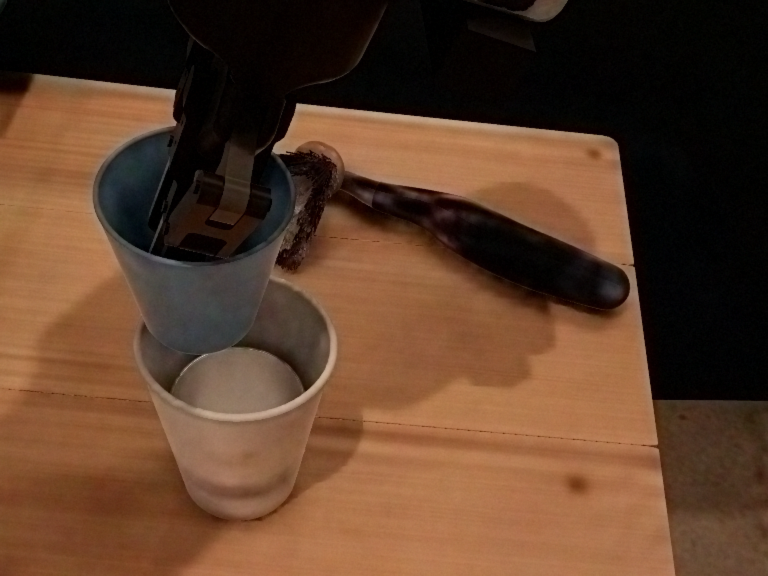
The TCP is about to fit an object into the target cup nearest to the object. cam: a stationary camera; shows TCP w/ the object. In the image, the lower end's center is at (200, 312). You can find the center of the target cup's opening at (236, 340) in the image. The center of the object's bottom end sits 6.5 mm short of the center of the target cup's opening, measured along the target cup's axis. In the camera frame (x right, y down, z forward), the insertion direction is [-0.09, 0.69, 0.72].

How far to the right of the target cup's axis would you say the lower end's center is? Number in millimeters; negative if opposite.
-16
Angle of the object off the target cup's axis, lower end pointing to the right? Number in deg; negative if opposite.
0
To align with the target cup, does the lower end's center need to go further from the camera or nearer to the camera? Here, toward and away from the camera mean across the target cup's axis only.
nearer
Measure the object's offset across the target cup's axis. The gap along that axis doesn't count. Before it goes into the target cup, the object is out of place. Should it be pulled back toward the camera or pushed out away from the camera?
Pulled back
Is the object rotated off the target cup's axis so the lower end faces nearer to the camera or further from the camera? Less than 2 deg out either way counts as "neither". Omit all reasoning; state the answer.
further
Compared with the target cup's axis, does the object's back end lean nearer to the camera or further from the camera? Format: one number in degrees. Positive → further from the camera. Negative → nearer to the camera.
-3
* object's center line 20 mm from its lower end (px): (199, 285)
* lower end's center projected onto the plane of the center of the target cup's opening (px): (200, 322)
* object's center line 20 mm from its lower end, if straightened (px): (198, 283)
